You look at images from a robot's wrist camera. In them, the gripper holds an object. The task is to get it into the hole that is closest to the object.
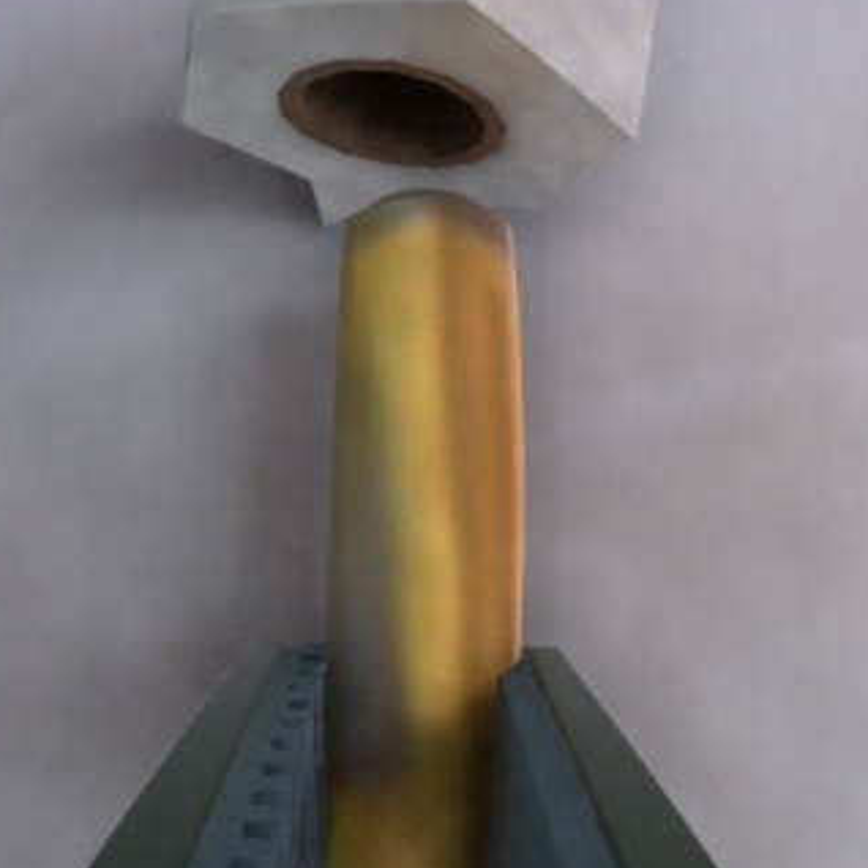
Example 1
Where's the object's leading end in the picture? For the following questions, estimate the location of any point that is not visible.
(431, 210)
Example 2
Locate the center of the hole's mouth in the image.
(390, 118)
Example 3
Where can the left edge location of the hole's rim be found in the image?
(295, 104)
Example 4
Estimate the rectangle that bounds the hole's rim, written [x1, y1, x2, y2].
[297, 70, 483, 158]
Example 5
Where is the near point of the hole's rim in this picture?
(397, 72)
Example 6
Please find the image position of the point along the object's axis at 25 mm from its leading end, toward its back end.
(418, 452)
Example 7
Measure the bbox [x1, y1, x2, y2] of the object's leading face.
[361, 179, 501, 236]
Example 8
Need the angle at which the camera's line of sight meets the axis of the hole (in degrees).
60.9
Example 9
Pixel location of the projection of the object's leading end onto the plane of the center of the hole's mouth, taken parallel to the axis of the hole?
(445, 148)
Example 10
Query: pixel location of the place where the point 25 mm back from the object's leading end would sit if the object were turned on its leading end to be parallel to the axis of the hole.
(383, 449)
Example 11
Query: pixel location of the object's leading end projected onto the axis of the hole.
(375, 181)
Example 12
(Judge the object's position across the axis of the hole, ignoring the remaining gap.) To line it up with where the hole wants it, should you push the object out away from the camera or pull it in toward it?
Pull in
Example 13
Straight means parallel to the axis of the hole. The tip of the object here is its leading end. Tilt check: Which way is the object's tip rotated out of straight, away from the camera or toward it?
The tip is rotated 2.0° away from the camera.
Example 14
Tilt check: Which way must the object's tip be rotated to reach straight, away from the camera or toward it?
The tip must be rotated 2.0° toward the camera.
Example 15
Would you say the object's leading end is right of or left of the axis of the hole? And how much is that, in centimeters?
0.56 cm right
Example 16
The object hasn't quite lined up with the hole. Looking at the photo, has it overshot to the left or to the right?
It has overshot to the right.
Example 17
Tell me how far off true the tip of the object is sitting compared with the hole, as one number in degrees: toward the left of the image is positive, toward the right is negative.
7.3°
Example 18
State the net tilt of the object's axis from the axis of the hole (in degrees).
7.6
